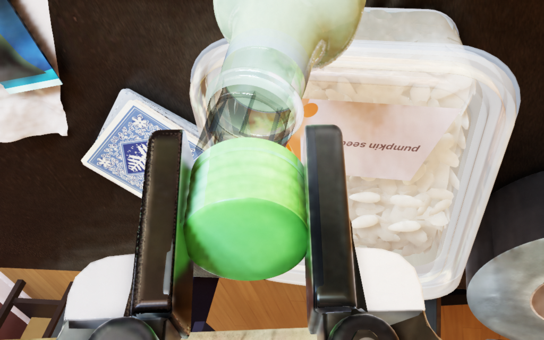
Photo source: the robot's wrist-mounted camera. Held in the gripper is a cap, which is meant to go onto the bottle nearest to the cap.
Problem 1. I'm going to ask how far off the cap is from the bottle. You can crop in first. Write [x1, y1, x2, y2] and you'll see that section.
[120, 90, 370, 340]
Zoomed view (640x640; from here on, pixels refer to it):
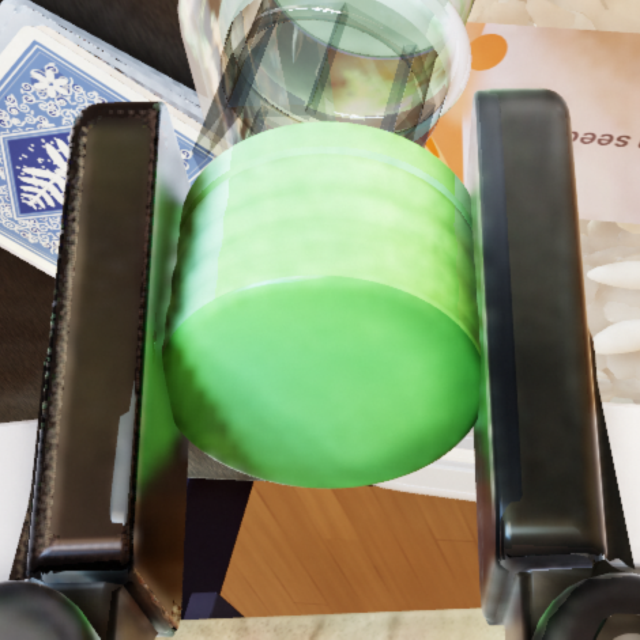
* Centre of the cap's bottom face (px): [330, 235]
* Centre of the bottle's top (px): [300, 179]
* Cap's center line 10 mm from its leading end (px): [326, 320]
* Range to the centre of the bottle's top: 12.6 cm
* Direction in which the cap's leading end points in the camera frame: [0.00, -0.67, 0.74]
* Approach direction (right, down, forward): [0.20, -0.74, 0.64]
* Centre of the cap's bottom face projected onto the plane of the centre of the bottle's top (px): [350, 166]
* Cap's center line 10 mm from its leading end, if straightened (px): [302, 328]

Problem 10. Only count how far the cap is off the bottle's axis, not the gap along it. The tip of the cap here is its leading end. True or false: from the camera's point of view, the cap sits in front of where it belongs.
True

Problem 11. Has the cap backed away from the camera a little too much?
No

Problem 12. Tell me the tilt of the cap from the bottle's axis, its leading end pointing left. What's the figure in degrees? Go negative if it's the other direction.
9

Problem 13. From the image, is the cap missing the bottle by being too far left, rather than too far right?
No

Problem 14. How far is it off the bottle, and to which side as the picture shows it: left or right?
4 mm to the right

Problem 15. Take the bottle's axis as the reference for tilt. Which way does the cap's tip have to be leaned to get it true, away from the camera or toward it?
Toward
